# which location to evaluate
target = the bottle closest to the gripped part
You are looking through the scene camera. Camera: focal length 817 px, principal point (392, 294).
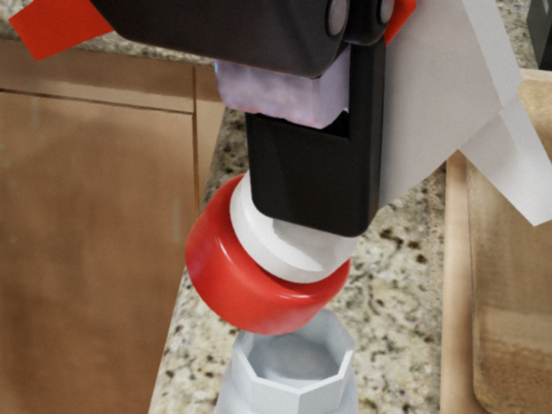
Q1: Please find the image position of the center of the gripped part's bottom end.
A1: (257, 267)

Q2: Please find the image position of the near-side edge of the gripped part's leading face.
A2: (246, 330)

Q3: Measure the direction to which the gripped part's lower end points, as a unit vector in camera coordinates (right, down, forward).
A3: [-0.53, 0.46, 0.72]

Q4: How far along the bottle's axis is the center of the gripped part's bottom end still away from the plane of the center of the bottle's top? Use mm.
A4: 12.6 mm

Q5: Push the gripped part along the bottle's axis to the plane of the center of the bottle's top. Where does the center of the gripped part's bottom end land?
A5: (255, 305)

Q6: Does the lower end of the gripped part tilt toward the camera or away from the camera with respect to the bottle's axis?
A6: Away

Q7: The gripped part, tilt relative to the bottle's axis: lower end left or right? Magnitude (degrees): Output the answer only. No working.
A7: Left, 23°

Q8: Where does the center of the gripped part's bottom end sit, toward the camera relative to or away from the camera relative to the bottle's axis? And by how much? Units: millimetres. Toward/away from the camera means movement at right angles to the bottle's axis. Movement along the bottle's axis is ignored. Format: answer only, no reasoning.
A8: Away, 10.7 mm

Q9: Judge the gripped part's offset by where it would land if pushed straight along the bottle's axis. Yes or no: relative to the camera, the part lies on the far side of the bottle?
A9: Yes

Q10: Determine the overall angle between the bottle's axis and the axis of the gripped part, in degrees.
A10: 25°

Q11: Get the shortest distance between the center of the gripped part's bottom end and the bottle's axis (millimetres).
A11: 14.4 mm
